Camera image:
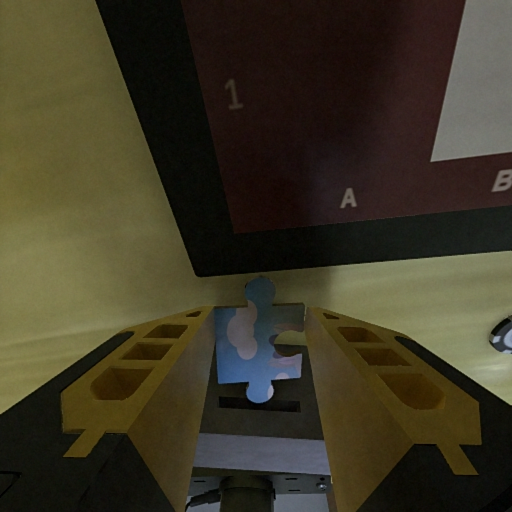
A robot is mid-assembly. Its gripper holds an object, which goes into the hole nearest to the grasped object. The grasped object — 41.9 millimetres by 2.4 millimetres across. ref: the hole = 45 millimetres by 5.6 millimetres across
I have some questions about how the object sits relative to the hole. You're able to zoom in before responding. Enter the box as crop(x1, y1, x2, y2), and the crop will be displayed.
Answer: crop(180, 250, 370, 440)
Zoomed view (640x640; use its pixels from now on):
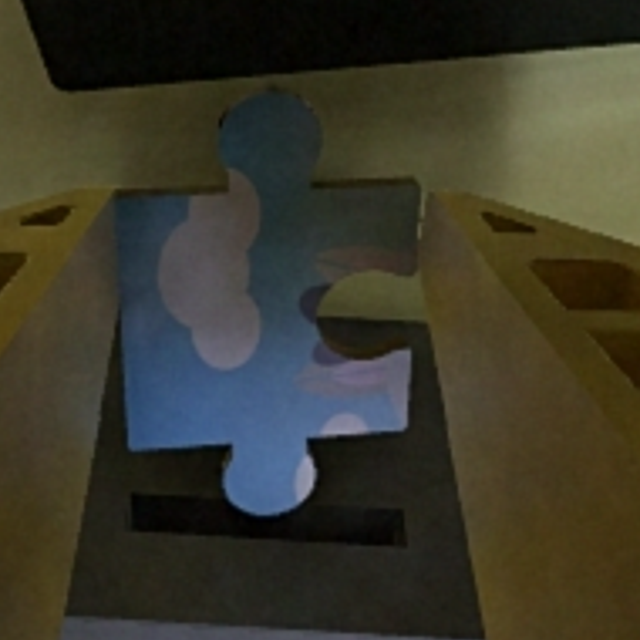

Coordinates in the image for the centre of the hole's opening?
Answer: (265, 519)

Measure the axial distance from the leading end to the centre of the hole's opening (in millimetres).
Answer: 4.7 mm

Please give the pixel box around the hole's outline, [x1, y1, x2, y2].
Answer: [123, 492, 408, 548]

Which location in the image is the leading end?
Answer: (268, 507)

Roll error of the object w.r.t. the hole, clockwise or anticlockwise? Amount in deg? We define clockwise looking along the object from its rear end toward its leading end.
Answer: anticlockwise, 6.5°

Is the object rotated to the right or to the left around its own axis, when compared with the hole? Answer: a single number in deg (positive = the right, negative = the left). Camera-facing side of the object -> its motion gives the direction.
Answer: 6.5

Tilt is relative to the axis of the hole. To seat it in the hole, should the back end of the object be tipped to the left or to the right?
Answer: right

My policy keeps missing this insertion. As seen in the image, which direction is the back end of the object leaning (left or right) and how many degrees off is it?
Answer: Left, 4.5 degrees

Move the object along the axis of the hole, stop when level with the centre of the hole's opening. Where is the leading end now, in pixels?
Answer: (267, 522)

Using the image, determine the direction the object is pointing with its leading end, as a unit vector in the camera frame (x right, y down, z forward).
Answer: [0.00, 0.97, 0.26]

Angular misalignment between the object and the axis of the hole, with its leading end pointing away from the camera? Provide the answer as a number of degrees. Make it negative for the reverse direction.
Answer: -13.5

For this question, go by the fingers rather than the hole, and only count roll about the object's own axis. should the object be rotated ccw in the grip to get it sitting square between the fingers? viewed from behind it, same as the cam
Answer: no

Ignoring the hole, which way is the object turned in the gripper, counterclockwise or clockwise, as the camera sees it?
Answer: It's turned counterclockwise in the gripper.

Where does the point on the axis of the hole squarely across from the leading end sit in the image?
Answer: (267, 504)

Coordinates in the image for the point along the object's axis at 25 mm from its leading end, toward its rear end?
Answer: (269, 374)
